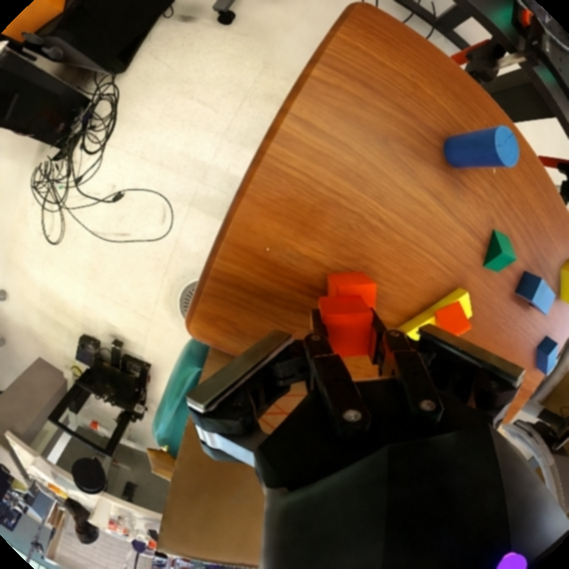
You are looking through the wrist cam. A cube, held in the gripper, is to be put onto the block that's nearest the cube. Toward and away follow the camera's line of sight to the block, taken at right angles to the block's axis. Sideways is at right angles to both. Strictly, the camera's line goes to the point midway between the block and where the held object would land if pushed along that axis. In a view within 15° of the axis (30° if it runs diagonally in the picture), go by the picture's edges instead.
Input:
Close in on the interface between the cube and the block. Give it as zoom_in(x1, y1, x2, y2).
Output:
zoom_in(260, 260, 400, 400)
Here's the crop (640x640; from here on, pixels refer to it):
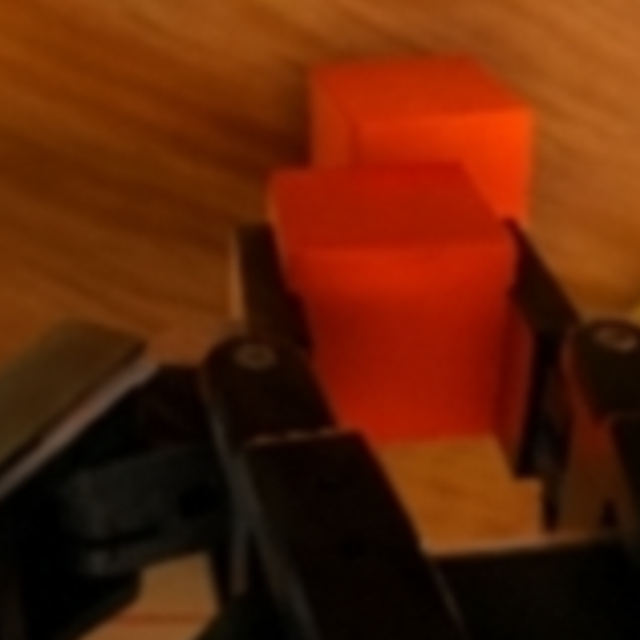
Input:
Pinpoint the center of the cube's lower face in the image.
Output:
(365, 253)
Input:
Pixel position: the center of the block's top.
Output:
(443, 207)
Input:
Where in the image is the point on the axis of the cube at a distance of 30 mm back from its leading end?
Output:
(400, 350)
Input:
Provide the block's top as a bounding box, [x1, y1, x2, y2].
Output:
[352, 107, 535, 304]
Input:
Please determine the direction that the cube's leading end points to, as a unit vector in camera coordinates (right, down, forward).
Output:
[0.04, -0.30, 0.95]
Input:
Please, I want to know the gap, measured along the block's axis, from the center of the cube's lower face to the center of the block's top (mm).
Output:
3.0 mm
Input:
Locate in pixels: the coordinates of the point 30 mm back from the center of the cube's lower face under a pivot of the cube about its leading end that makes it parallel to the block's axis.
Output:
(425, 355)
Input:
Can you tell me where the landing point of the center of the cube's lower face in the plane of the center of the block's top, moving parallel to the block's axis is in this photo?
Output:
(360, 245)
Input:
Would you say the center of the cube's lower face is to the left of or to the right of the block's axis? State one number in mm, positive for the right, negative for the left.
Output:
-13.8
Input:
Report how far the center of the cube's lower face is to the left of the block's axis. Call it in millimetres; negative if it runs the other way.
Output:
13.8
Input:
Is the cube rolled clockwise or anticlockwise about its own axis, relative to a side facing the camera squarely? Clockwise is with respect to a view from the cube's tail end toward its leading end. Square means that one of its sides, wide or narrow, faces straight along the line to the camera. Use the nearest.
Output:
clockwise
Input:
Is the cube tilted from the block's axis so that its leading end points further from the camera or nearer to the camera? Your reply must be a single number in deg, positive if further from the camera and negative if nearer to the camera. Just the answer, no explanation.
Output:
5
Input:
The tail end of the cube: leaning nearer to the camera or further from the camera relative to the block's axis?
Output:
nearer
